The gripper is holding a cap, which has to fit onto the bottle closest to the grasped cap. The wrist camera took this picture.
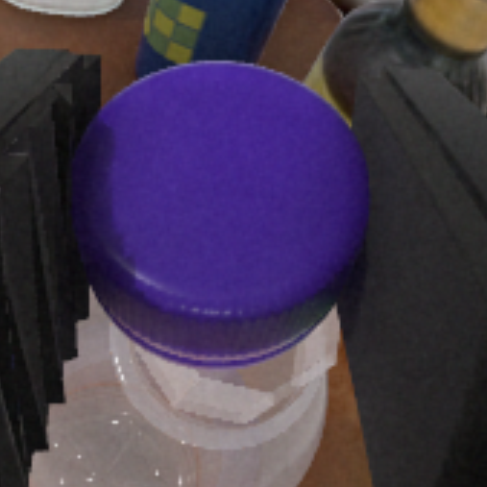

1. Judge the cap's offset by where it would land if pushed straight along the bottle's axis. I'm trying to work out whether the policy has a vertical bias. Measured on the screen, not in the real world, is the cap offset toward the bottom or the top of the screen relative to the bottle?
Top
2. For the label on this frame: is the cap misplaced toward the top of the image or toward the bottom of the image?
Top
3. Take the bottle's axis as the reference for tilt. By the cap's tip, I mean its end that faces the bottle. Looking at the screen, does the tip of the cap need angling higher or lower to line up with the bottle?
Higher
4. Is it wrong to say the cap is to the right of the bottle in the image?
Yes
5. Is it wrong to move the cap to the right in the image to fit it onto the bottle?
No
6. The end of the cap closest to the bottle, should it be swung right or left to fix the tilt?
It should be swung left.
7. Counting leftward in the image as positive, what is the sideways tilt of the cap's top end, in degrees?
11°
